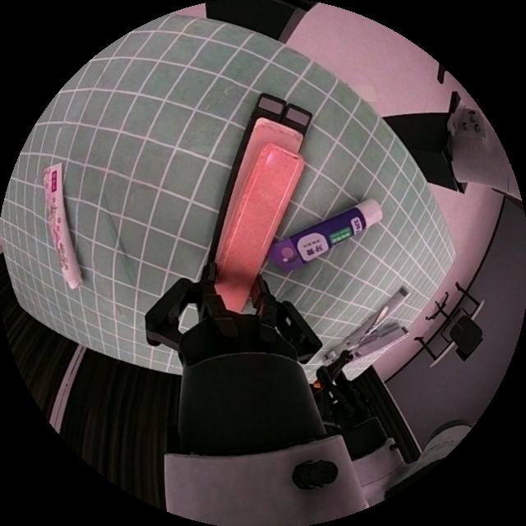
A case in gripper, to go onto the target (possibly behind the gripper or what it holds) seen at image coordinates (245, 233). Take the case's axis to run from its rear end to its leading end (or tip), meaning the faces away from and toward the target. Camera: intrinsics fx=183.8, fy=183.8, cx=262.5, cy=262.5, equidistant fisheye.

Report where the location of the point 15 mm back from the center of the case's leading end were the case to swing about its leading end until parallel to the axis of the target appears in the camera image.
[249, 243]

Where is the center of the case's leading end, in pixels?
[247, 237]

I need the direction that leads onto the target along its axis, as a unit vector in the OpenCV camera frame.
[-0.18, -0.48, 0.86]

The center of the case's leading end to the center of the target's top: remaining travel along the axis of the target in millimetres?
Can't tell exactly from this far: probably 1 to 21 mm. A closer look would help.

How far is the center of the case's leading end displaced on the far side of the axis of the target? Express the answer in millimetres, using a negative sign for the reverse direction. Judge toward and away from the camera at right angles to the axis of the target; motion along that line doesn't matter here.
3

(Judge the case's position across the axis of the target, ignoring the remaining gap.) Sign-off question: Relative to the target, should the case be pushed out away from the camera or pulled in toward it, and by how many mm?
In toward the camera, 3 mm

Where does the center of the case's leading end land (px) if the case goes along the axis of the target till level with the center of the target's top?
[246, 235]

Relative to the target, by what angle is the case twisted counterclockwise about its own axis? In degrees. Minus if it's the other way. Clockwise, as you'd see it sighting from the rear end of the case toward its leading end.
-4

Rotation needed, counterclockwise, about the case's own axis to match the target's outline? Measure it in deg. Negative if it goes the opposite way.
4

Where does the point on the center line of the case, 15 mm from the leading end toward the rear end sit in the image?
[249, 242]
